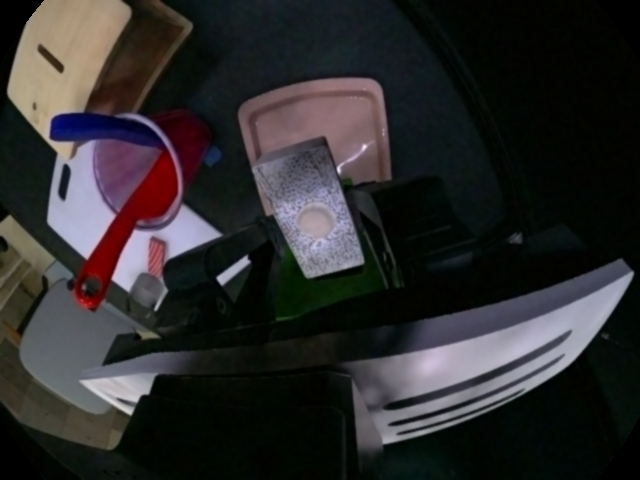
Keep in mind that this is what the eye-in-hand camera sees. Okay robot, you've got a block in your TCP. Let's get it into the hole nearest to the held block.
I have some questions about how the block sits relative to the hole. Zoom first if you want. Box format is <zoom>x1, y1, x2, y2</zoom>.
<zoom>200, 90, 460, 350</zoom>
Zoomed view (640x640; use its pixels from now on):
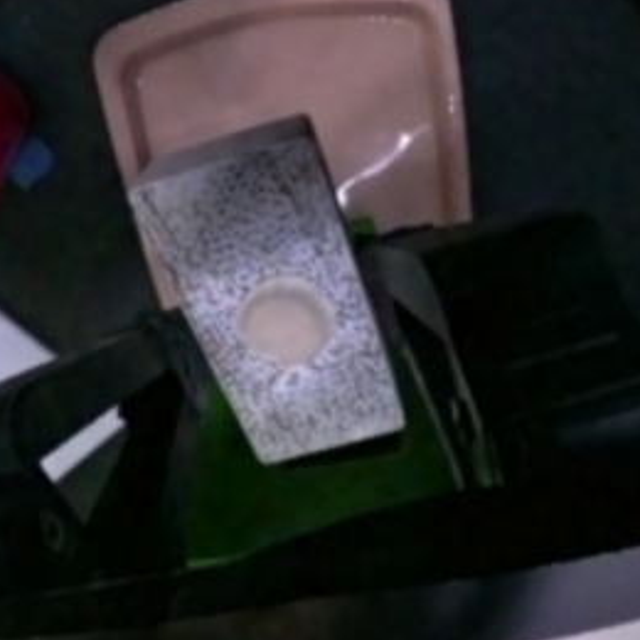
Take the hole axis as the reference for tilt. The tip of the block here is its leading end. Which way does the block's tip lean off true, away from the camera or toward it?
Toward
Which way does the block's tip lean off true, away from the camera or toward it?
Toward
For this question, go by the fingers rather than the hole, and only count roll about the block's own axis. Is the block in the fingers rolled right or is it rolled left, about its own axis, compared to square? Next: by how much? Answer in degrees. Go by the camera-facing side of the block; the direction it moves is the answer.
left, 1°
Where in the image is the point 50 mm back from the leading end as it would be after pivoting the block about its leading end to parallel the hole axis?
(292,238)
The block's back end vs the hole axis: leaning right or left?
left
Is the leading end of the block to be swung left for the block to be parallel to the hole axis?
yes
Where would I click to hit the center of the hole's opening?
(335,433)
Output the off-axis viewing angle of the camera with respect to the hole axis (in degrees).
47°
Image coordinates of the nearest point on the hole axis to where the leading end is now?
(326,391)
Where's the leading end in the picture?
(331,418)
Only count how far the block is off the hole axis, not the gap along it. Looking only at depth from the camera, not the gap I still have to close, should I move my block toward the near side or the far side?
Toward the far side.
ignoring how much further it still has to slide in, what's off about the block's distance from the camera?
it's too close
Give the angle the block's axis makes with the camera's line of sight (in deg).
51°
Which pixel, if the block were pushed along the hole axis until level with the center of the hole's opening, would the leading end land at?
(340,461)
